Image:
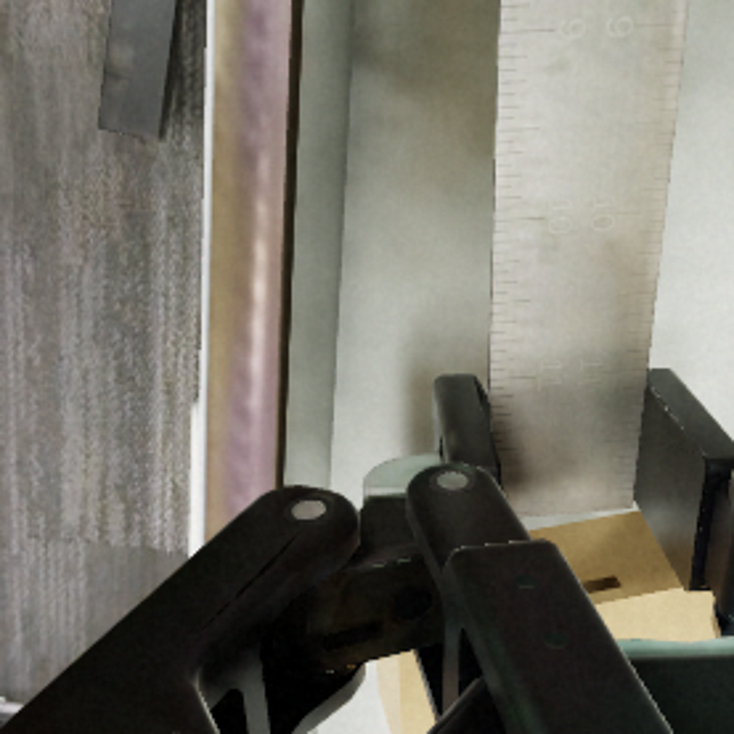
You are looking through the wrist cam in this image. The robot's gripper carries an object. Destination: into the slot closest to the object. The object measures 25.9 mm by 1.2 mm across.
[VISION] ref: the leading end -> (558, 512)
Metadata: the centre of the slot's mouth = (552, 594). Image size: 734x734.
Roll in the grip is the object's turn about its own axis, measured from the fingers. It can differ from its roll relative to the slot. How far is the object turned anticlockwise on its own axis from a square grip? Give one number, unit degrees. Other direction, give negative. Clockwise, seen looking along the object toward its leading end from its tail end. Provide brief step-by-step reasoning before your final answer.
Across its leading end, its midline runs from (484, 518) to (631, 507)
Square in the fingers, that would run from (483, 515) to (633, 510)
So it's rolled about 5° anticlockwise
Final answer: +5
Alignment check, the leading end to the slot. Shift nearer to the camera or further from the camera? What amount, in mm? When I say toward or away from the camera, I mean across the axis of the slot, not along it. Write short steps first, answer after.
Leading end at (558, 512), slot at (552, 594)
Gap along the axis ≈ 29.7 mm
Pushed straight in, it lands at (548, 633)
Its miss has a component of 39.5 px nearer to the camera
Scale that way ≈ 3.66 px/mm
Offset = 39.5 / 3.66 = 10.8 mm
Final answer: further, 10.8 mm
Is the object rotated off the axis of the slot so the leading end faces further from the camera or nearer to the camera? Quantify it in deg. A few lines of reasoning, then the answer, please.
If it were straight, the object would be seen about 51° from end-on
It's seen about 59° from end-on
Its tail end leans 59 - 51 = 8° further from the camera, so its leading end points nearer to the camera
Final answer: nearer, 8°
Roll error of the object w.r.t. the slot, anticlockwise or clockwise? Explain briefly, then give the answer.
Across its leading end, its midline runs from (484, 518) to (631, 507)
Matched to the slot, that would run from (486, 523) to (628, 502)
So it's rolled about 6° clockwise
Final answer: clockwise
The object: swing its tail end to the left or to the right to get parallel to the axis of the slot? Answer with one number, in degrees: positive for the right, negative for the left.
+1
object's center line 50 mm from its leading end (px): (578, 225)
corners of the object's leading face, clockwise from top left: (483, 517), (630, 505), (632, 508), (485, 520)
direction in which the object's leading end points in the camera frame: [0.04, 0.89, 0.46]
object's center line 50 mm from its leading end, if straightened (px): (581, 241)
